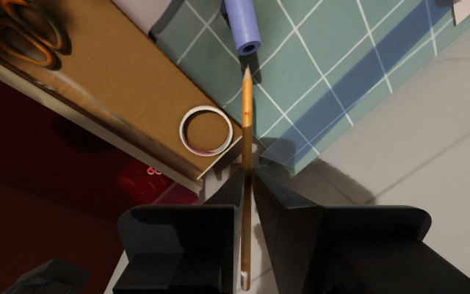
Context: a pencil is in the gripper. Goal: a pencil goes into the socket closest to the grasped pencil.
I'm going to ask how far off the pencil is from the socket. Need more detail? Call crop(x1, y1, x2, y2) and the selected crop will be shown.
crop(210, 10, 310, 110)
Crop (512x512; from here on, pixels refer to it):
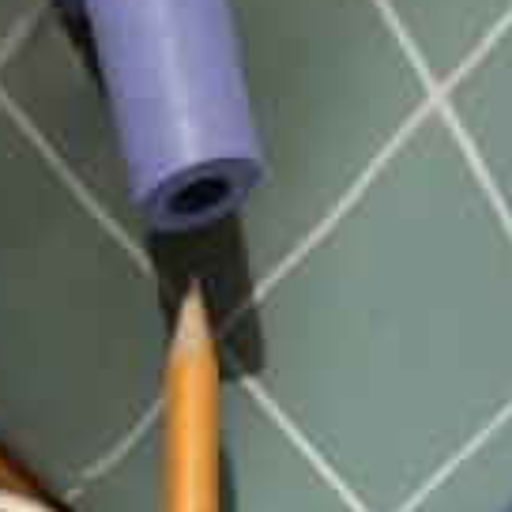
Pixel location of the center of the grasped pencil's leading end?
[193, 272]
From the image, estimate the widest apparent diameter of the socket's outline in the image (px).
68
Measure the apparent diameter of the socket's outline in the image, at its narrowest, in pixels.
30
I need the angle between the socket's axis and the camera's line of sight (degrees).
66.7
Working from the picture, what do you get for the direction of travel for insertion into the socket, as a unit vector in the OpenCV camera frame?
[-0.25, -0.96, -0.14]
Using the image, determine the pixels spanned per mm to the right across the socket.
7.7
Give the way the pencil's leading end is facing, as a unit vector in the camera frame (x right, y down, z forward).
[0.01, -1.00, -0.01]
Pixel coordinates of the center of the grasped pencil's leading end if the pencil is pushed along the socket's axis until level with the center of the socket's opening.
[181, 221]
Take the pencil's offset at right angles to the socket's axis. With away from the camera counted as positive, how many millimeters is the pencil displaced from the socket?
5 mm
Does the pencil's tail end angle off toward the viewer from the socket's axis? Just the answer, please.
Yes
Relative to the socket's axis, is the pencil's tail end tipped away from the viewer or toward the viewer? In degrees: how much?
10.6° toward
